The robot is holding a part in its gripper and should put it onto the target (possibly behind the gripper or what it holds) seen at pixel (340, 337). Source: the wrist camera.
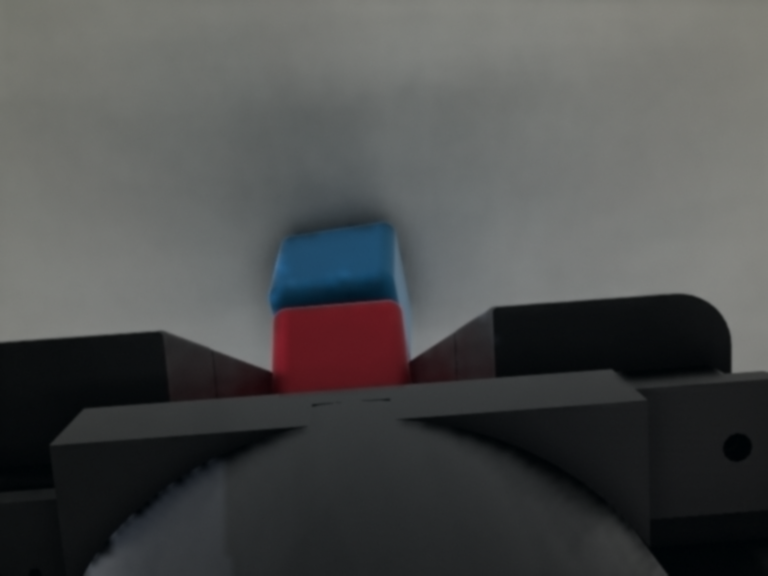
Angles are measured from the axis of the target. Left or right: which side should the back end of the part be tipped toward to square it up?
Left
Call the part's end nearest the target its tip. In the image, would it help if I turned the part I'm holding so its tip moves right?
Yes
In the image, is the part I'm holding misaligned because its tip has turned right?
No
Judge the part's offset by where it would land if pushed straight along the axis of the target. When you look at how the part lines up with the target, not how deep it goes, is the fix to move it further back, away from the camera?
Yes
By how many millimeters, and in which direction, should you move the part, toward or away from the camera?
1.8 mm away from the camera
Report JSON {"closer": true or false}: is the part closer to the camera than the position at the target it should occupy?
{"closer": true}
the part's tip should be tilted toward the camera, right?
no
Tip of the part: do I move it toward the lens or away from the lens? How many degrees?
Away from the lens, 10°
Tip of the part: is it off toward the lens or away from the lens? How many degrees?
Toward the lens, 10°
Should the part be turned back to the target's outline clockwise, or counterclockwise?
counterclockwise
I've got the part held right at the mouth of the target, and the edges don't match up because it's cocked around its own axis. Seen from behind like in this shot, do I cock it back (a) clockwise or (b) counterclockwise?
b
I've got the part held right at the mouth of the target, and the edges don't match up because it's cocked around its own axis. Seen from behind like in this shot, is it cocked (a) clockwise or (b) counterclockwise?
a
